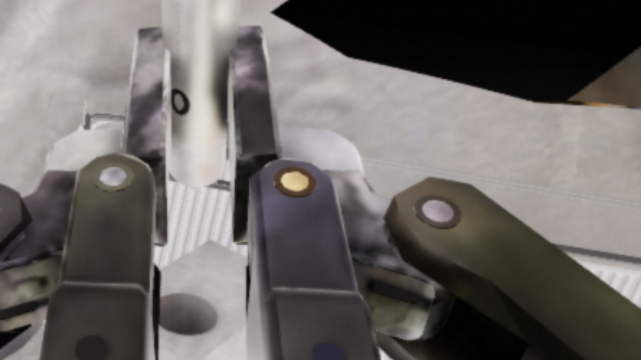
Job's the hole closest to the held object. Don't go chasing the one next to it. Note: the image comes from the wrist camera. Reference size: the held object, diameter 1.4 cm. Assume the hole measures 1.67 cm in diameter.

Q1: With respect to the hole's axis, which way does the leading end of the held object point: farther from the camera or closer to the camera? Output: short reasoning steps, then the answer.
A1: If it were straight, the held object would be seen about 64° from end-on
It's seen about 37° from end-on
Its rear end leans 64 - 37 = 27° closer to the camera, so its leading end points farther from the camera
So: farther
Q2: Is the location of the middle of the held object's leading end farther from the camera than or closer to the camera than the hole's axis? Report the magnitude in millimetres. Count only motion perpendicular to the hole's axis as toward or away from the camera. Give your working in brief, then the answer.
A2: Leading end at (195, 187), hole at (184, 313)
Gap along the axis ≈ 35.2 mm
Pushed straight in, it lands at (181, 314)
Its miss has a component of 1.5 px closer to the camera
Scale that way ≈ 2.44 px/mm
Offset = 1.5 / 2.44 = 0.6 mm
So: 0.6 mm closer
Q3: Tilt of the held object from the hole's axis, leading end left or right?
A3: right
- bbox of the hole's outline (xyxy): [150, 293, 217, 335]
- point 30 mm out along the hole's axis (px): (196, 206)
